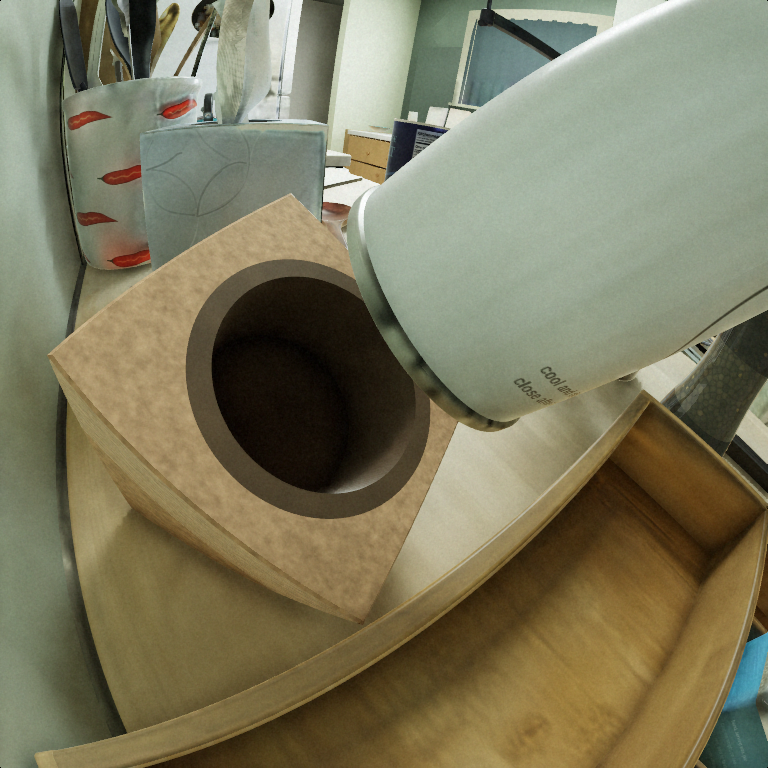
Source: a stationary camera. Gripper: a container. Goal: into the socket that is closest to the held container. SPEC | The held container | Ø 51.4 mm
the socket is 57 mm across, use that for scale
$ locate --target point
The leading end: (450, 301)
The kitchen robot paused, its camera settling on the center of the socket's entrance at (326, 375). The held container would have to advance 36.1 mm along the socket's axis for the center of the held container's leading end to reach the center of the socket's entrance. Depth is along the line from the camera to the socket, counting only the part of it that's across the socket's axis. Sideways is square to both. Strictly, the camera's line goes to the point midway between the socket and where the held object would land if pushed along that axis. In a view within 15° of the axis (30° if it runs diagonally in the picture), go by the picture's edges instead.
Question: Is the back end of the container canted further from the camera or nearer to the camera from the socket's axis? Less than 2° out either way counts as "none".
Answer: further
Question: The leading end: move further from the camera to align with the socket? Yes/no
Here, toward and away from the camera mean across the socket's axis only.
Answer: no
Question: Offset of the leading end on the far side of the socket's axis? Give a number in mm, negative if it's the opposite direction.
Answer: 7
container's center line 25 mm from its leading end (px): (565, 234)
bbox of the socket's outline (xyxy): [211, 276, 415, 492]
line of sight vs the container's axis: 67°
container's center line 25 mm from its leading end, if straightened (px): (559, 230)
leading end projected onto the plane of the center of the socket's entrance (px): (349, 369)
